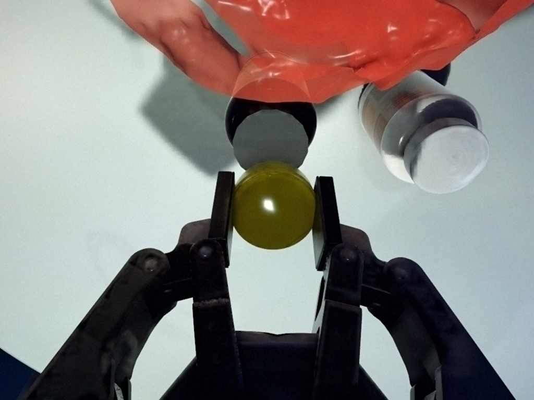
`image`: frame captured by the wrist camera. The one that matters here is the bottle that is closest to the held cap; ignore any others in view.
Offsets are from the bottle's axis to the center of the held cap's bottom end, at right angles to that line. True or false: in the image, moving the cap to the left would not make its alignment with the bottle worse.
True
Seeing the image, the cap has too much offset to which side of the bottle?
The right
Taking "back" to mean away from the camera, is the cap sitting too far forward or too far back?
too far back
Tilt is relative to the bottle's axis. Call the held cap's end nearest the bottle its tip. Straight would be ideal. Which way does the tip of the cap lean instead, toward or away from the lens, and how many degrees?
Away from the lens, 8°
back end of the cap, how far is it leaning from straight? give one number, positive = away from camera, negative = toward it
-8°
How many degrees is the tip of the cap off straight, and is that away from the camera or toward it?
8°, away from the camera
